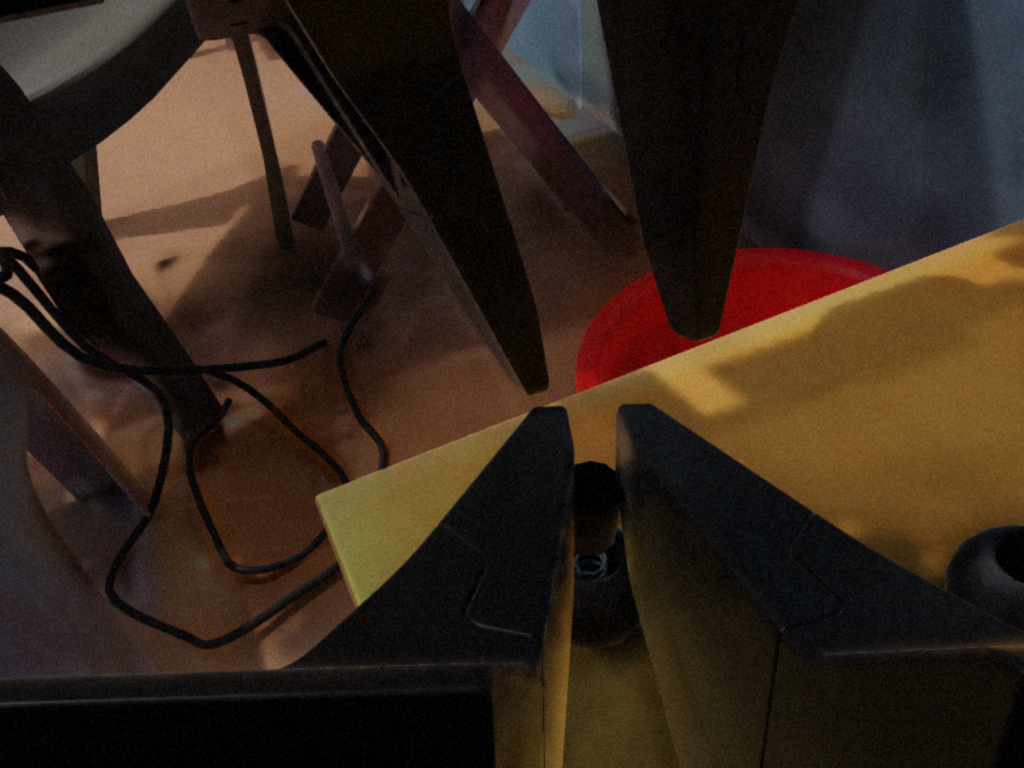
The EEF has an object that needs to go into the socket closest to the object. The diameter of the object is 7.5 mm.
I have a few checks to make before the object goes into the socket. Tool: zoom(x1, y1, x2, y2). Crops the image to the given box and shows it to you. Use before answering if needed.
zoom(490, 400, 690, 600)
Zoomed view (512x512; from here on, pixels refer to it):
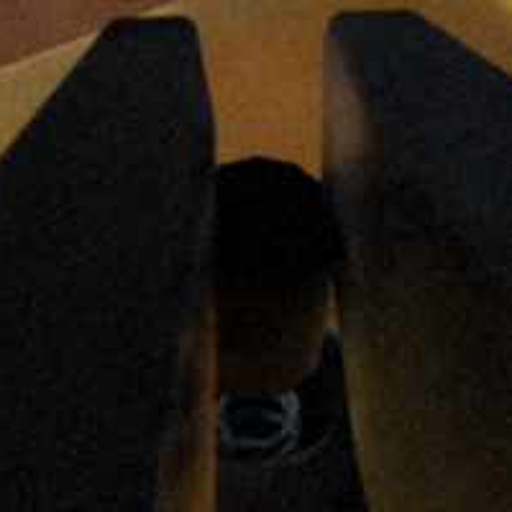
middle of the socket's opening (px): (256, 392)
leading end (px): (250, 338)
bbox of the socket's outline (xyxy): [174, 327, 339, 461]
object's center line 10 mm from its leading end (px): (259, 244)
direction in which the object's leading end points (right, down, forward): [0.02, 0.60, 0.80]
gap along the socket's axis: 5.2 mm
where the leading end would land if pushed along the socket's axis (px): (254, 398)
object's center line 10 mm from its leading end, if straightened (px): (242, 213)
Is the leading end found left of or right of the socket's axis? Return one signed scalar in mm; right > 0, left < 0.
-0.2
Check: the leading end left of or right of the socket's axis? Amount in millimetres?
left, 0.2 mm
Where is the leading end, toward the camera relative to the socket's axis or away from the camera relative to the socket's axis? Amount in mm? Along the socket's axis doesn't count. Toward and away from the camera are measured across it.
toward, 0.4 mm
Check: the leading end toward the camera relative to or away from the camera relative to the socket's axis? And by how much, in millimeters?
toward, 0.4 mm
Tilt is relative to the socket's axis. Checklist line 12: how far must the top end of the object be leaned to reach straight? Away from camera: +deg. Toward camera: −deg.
11°
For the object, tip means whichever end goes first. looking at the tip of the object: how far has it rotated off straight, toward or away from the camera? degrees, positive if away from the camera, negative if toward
+11°
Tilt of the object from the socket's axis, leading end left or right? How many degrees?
left, 4°
